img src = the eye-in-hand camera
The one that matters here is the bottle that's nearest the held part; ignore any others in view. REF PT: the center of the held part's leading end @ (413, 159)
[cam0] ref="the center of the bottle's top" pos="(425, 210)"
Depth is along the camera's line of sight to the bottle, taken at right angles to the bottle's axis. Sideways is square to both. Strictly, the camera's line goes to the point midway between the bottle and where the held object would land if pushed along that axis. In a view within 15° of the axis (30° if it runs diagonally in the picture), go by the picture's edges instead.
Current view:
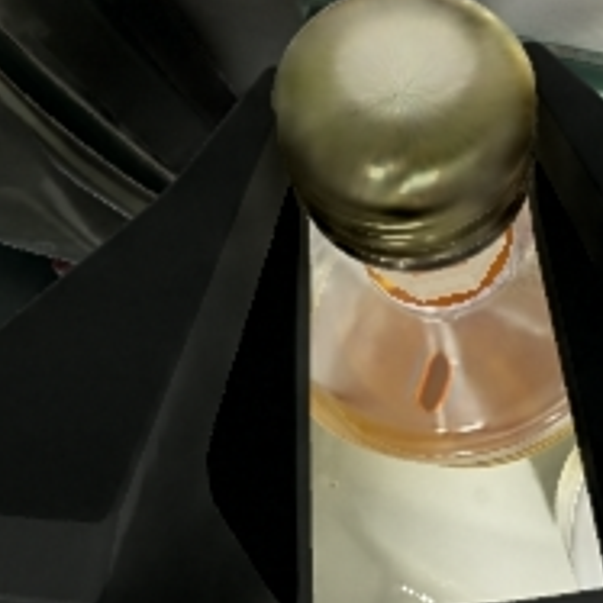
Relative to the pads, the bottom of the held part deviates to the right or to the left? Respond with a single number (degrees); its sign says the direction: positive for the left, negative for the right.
0
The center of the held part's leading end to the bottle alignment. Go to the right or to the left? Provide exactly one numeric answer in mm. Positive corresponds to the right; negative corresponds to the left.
-1.0
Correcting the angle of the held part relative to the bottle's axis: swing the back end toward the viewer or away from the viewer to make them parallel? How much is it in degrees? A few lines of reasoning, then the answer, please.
Bottom at (413, 159)
10 mm back along its center line: (410, 126)
If it were straight, that would be at (403, 131)
The difference has a component of 2.0 px away from the viewer
At about 8.36 px/mm, that's 2.0 / 8.36 = 0.2 mm
Its back end leans asin(0.2 / 10) = 1° that way, so its bottom points toward the viewer
Answer: Toward, 1°
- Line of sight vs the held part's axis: 21°
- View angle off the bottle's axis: 16°
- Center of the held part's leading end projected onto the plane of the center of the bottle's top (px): (438, 223)
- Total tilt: 6°
